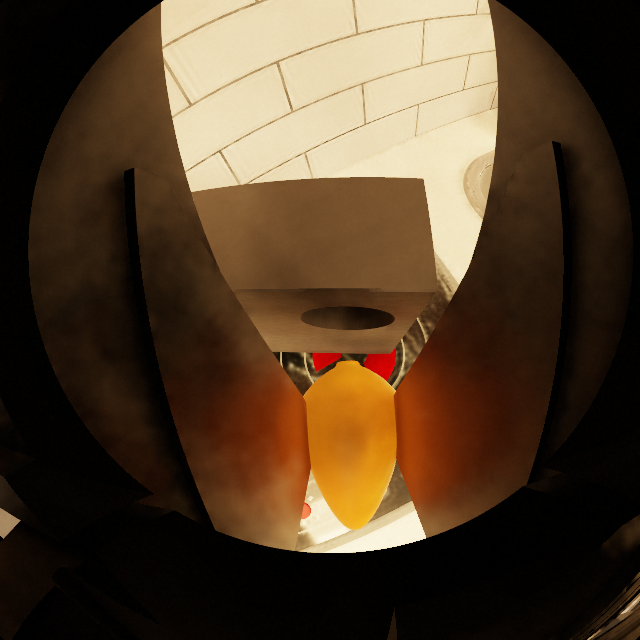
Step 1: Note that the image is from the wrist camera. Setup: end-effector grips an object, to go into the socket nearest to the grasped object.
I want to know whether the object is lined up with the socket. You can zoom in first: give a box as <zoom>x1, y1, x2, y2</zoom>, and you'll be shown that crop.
<zoom>190, 230, 540, 580</zoom>
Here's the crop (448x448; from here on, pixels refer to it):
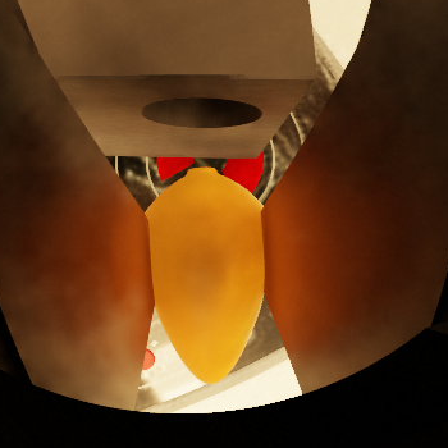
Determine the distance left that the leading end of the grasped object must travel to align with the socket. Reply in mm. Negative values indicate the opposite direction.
0.3
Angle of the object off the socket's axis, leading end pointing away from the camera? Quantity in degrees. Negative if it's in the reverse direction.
0
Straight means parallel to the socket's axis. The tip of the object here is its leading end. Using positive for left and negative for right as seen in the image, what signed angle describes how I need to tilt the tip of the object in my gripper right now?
-5°
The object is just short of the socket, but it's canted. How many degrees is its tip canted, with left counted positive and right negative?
+5°
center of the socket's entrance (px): [201, 115]
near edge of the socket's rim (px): [201, 97]
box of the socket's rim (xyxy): [140, 97, 262, 128]
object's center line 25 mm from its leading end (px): [207, 266]
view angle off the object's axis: 83°
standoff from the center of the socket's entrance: 14.2 mm
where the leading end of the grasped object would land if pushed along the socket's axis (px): [202, 113]
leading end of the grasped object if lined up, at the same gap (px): [200, 168]
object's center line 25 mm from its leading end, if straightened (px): [198, 266]
